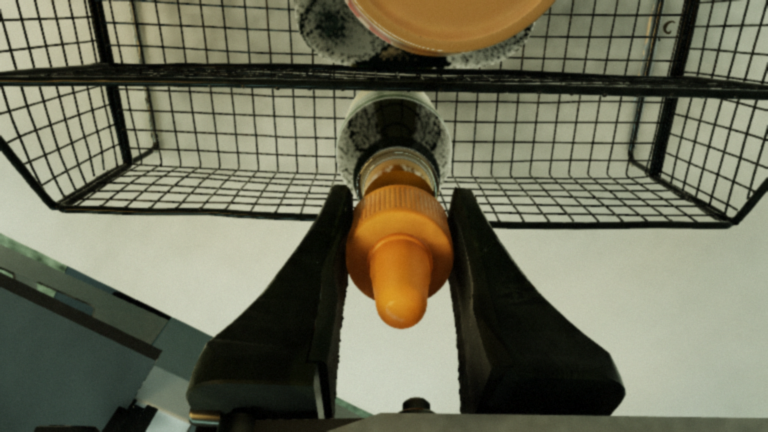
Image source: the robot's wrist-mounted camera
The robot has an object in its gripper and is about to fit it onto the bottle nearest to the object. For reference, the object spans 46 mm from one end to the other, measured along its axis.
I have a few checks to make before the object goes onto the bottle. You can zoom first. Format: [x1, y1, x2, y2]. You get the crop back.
[310, 130, 520, 340]
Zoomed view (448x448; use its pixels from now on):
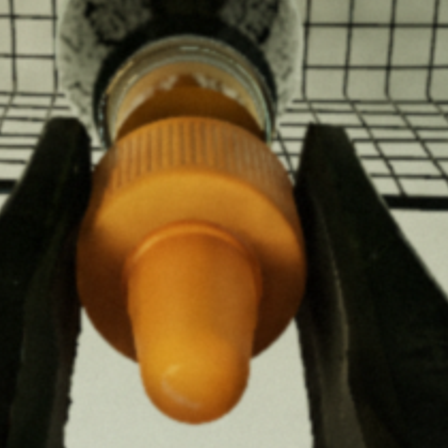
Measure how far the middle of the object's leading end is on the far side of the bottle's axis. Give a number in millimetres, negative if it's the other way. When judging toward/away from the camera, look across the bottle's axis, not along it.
2
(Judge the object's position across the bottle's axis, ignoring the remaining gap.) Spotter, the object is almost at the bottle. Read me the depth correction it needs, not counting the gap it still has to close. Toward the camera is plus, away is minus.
+2 mm
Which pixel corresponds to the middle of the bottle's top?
(189, 162)
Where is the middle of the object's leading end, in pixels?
(188, 218)
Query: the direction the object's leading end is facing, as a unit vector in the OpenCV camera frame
[0.01, -0.38, 0.93]
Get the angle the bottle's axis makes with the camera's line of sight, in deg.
21 degrees
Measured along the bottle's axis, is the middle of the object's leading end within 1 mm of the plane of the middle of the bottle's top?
No
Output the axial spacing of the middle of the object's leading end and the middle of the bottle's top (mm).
19 mm
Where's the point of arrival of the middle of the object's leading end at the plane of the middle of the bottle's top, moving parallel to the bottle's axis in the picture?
(185, 171)
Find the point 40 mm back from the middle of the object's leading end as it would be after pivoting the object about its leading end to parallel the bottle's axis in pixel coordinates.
(200, 367)
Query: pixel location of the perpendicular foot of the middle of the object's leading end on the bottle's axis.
(194, 208)
